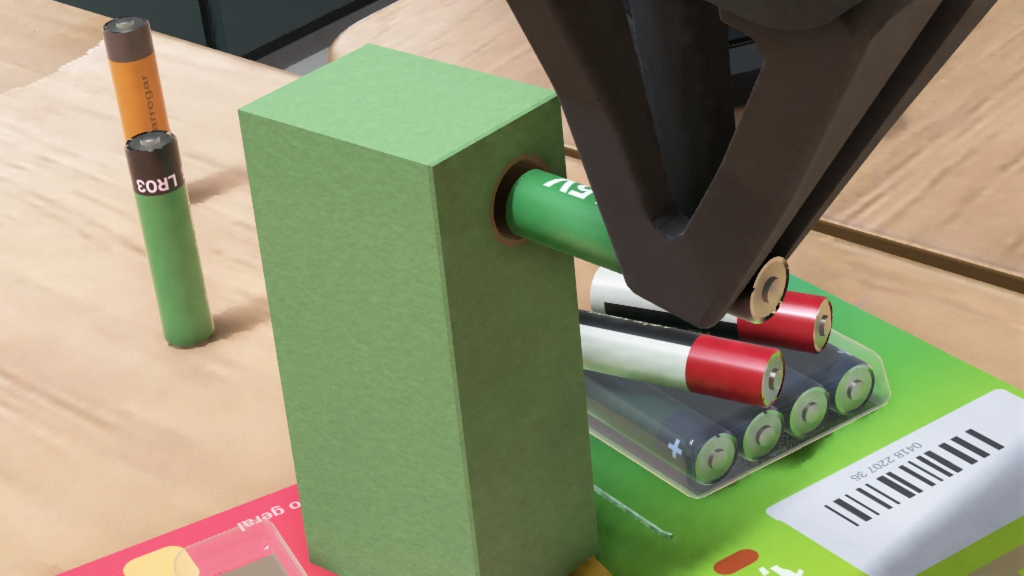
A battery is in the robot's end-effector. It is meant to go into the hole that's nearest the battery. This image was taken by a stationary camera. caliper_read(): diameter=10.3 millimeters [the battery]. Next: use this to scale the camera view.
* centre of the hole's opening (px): (521, 199)
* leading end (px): (525, 201)
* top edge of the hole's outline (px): (533, 159)
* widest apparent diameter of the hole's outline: 84 px
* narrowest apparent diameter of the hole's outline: 51 px
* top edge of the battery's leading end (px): (536, 168)
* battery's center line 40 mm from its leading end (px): (749, 282)
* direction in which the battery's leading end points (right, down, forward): [-0.77, -0.30, 0.56]
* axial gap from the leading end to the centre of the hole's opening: 0.5 mm
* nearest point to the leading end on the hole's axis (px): (523, 200)
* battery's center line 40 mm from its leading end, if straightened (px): (747, 267)
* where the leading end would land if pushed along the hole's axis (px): (522, 200)
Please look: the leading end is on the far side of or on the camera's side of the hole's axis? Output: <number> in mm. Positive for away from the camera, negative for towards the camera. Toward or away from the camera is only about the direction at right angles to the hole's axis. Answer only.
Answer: 0.5
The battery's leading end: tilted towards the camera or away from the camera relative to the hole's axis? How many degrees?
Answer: towards, 2°
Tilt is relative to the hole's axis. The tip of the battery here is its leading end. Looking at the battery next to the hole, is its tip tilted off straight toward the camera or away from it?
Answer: Its tip is tilted off toward the camera.
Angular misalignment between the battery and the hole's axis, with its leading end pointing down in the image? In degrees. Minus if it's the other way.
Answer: -3
